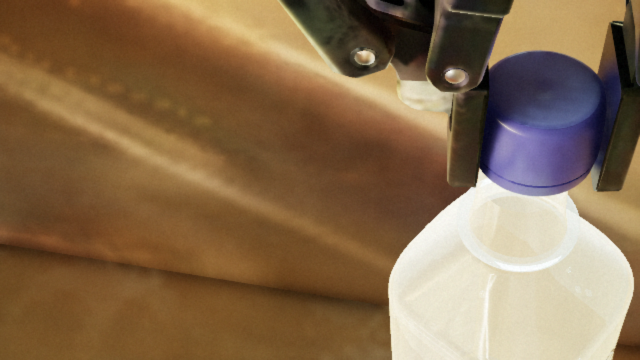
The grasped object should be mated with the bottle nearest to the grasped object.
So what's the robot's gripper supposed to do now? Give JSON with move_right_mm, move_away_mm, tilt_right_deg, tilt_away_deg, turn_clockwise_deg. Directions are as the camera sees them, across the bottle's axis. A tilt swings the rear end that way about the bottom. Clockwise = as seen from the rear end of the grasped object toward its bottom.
{"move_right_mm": -1.5, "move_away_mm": 2.6, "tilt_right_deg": -1, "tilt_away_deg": -1, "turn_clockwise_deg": 0}
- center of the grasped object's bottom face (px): [532, 152]
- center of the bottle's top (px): [523, 177]
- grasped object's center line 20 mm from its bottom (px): [542, 94]
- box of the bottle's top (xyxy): [478, 144, 568, 212]
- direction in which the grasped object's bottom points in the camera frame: [0.07, 0.64, 0.77]
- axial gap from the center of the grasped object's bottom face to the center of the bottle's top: 12.9 mm
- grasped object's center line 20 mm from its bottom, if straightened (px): [540, 94]
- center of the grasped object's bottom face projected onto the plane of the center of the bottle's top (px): [528, 185]
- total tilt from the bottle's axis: 1°
